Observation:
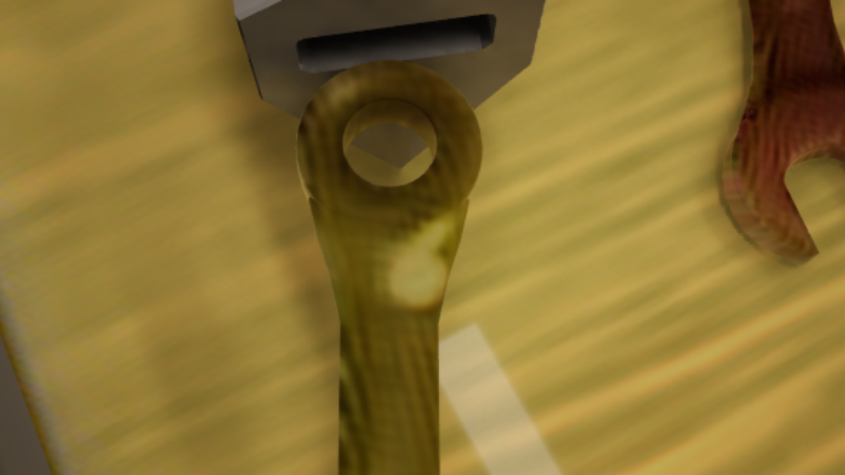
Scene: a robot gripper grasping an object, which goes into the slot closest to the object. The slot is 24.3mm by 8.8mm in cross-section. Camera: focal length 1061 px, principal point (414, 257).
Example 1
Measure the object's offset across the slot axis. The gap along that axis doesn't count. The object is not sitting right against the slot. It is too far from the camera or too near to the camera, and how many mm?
Too far from the camera, by 5.5 mm.
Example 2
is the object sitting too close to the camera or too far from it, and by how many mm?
too far from the camera, 5.5 mm
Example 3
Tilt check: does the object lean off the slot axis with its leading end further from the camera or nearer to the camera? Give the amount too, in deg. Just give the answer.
0°
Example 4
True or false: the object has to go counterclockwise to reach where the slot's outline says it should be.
True.
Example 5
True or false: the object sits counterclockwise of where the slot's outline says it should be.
False.
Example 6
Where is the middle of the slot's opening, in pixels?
(396, 44)
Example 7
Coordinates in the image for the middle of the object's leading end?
(388, 69)
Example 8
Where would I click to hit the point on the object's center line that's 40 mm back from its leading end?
(390, 382)
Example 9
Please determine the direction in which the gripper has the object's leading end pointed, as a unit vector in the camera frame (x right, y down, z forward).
[-0.01, -0.96, 0.29]
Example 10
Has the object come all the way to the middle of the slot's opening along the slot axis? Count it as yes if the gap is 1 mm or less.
Yes
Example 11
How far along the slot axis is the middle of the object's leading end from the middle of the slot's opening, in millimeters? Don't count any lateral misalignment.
0.3 mm
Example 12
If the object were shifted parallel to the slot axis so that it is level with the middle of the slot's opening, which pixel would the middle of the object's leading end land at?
(388, 67)
